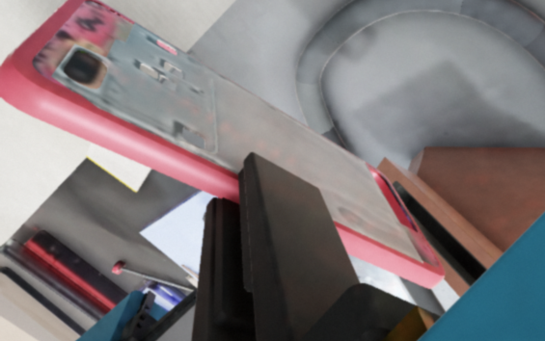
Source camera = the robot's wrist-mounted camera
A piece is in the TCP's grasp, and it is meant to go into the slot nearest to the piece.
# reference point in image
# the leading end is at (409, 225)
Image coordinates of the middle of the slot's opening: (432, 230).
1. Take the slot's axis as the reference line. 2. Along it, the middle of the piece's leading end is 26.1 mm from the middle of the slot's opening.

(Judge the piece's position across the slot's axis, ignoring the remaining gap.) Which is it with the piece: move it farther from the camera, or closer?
Move it farther from the camera, 8.6 mm.
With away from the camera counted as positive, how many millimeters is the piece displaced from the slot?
-8.6 mm
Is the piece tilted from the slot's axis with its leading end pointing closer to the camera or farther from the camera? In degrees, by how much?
4 degrees closer
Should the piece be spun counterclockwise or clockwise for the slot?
Counterclockwise
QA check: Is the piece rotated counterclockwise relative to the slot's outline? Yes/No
No
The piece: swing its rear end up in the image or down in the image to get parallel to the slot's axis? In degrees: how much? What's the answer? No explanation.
2 degrees down
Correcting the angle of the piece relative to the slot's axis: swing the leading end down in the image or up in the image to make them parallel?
Up
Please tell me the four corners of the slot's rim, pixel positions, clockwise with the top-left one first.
(399, 184), (489, 273), (476, 291), (389, 198)
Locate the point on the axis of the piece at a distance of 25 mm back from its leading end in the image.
(371, 204)
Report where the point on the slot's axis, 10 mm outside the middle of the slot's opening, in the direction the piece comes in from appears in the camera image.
(420, 224)
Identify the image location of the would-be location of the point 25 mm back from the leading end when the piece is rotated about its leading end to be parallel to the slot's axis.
(372, 207)
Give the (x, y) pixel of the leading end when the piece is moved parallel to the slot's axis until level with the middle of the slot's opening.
(443, 240)
